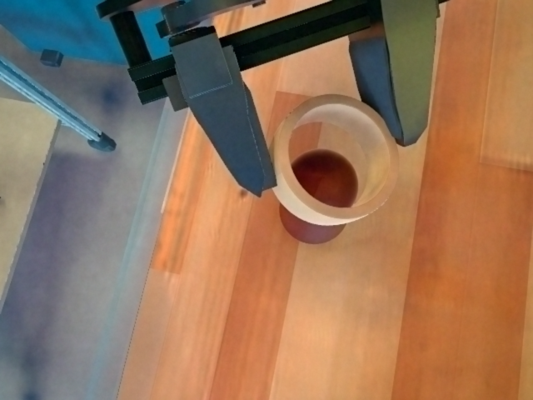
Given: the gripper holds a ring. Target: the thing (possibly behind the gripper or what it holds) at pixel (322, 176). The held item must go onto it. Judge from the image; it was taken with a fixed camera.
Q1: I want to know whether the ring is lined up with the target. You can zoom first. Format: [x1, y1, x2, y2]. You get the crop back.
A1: [210, 60, 410, 260]
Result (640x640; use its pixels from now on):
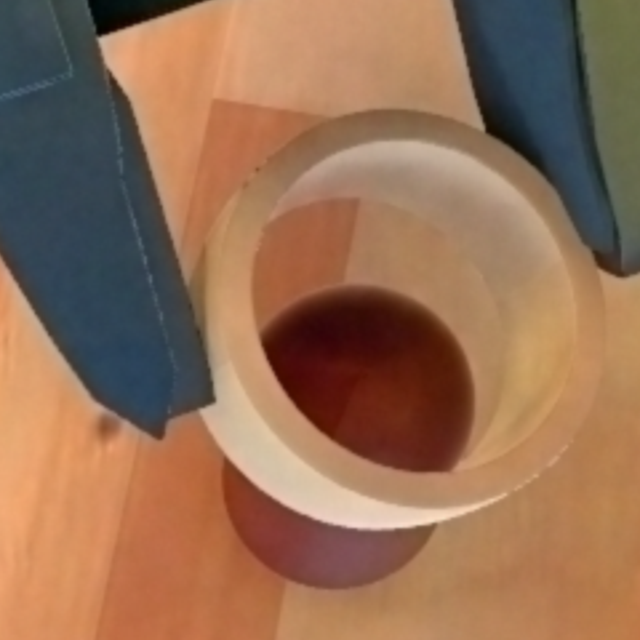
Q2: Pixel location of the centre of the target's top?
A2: (362, 371)
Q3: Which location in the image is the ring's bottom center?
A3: (363, 344)
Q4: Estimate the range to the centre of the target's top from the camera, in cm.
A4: 14.9 cm
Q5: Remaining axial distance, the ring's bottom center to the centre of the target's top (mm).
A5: 9.8 mm
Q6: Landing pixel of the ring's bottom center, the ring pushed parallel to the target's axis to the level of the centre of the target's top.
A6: (357, 367)
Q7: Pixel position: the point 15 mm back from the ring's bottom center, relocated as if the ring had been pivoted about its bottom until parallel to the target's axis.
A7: (374, 301)
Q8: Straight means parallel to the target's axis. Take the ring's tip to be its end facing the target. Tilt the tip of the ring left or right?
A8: Right
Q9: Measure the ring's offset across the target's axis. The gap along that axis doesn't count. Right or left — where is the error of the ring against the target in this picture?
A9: Left
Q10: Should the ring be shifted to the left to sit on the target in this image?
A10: No
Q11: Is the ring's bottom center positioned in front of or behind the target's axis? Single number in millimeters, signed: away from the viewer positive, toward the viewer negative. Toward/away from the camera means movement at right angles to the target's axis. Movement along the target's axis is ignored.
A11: 0.4
